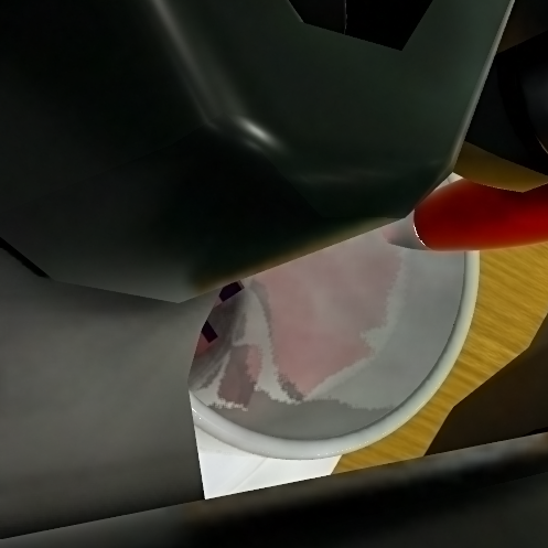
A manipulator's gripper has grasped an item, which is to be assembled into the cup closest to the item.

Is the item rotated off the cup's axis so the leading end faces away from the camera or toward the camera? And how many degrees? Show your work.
Leading end at (390, 231)
30 mm back along its center line: (494, 208)
If it were straight, that would be at (493, 206)
The difference has a component of 0.4 px away from the camera
At about 4.75 px/mm, that's 0.4 / 4.75 = 0.1 mm
Its tail end leans asin(0.1 / 30) = 0° that way
So: 0°
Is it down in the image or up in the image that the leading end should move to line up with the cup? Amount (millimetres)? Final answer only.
0.5 mm up
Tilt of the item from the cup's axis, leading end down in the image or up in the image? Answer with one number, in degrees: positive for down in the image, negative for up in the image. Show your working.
Leading end at (390, 231)
30 mm back along its center line: (494, 208)
If it were straight, that would be at (493, 206)
The difference has a component of 2.8 px down in the image
At about 6.2 px/mm, that's 2.8 / 6.2 = 0.5 mm
Its tail end leans asin(0.5 / 30) = 1° that way, so its leading end points up in the image
So: -1
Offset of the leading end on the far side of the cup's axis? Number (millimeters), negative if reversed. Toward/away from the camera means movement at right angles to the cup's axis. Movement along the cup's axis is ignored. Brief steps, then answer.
Leading end at (390, 231), cup at (322, 246)
Gap along the axis ≈ 44.3 mm
Pushed straight in, it lands at (273, 260)
Its miss has a component of 50.3 px toward the camera
Scale that way ≈ 4.18 px/mm
Offset = 50.3 / 4.18 = 12.0 mm
So: -12.0
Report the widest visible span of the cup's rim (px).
375
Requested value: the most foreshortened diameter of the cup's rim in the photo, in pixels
335
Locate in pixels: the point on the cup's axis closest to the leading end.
(441, 216)
